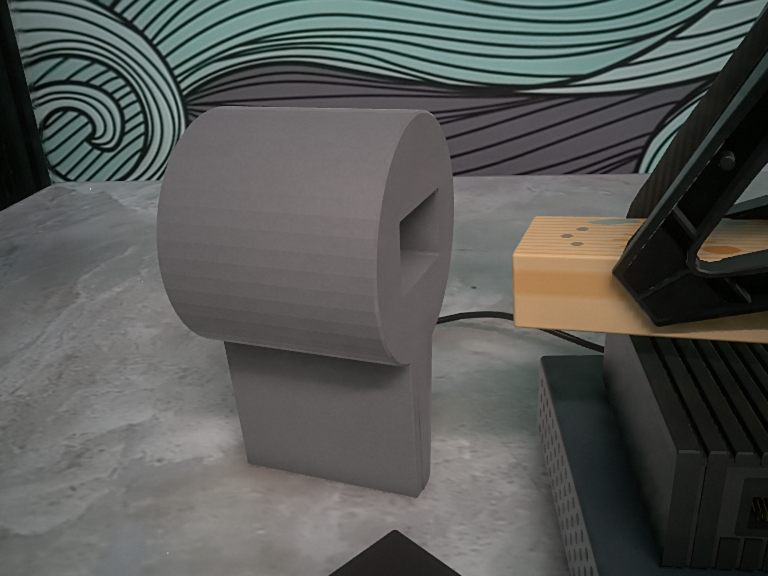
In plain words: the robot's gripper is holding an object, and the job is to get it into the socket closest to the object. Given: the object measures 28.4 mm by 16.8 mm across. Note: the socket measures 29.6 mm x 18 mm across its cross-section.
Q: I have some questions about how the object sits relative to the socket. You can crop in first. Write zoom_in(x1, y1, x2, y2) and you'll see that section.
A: zoom_in(330, 80, 700, 450)
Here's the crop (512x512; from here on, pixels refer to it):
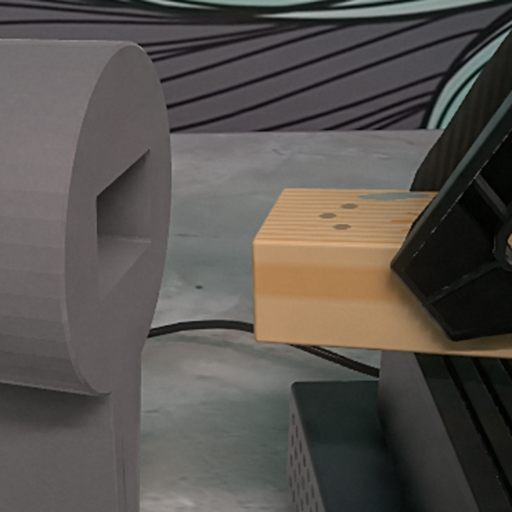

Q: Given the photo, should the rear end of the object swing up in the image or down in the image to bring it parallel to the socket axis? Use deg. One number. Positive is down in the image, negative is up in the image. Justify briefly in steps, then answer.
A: Leading end at (268, 261)
10 mm back along its center line: (331, 263)
If it were straight, that would be at (331, 266)
The difference has a component of 3.3 px up in the image
At about 6.26 px/mm, that's 3.3 / 6.26 = 0.5 mm
Its rear end leans asin(0.5 / 10) = 3° that way, so its leading end points down in the image
=> 3

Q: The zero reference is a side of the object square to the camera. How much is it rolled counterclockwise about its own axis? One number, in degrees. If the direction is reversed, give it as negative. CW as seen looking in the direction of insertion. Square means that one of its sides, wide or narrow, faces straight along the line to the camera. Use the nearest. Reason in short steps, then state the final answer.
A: Across its leading end, its midline runs from (267, 211) to (269, 308)
Square to the camera, that would run from (270, 209) to (266, 312)
So it's rolled about 20° counterclockwise
=> 20

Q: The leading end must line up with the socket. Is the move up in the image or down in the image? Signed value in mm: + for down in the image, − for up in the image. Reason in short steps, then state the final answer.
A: Leading end at (268, 261), socket at (126, 222)
Gap along the axis ≈ 24.5 mm
Pushed straight in, it lands at (125, 248)
Its miss has a component of 26.1 px down in the image
Scale that way ≈ 5.86 px/mm
Offset = 26.1 / 5.86 = 4.5 mm
=> -4.5

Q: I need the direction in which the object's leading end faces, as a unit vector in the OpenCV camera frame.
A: [-0.93, -0.05, 0.35]
